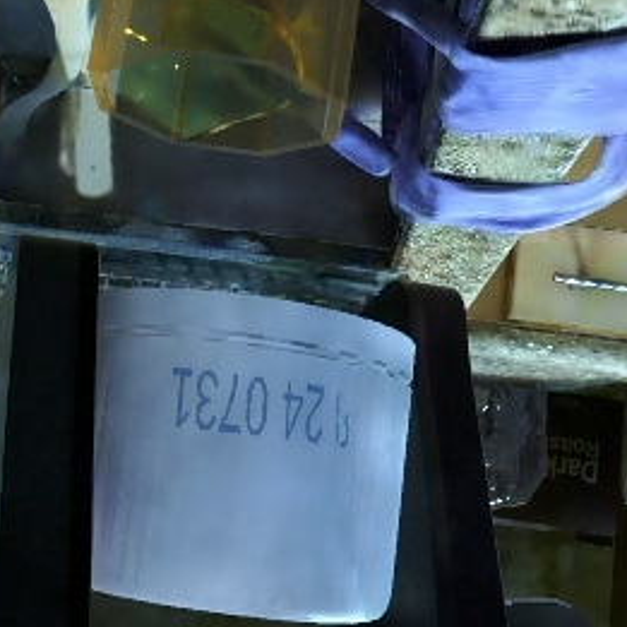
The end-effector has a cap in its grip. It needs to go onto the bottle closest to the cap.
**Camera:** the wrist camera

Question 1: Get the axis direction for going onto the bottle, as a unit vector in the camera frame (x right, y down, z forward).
[0.14, -0.97, 0.21]
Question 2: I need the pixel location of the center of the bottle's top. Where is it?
(216, 108)
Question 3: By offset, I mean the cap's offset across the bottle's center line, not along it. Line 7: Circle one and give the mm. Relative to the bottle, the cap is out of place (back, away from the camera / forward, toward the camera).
Back, away from the camera, 1.3 mm
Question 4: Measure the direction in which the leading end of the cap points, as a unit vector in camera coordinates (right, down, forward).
[0.13, -0.97, 0.20]
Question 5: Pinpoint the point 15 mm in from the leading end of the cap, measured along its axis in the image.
(229, 488)
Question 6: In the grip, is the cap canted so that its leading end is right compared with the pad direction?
yes
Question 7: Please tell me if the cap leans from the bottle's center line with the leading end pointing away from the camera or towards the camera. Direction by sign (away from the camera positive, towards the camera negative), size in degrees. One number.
-1
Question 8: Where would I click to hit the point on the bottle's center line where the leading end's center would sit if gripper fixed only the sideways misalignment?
(184, 313)
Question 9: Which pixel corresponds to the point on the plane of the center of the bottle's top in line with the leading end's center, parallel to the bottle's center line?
(280, 122)
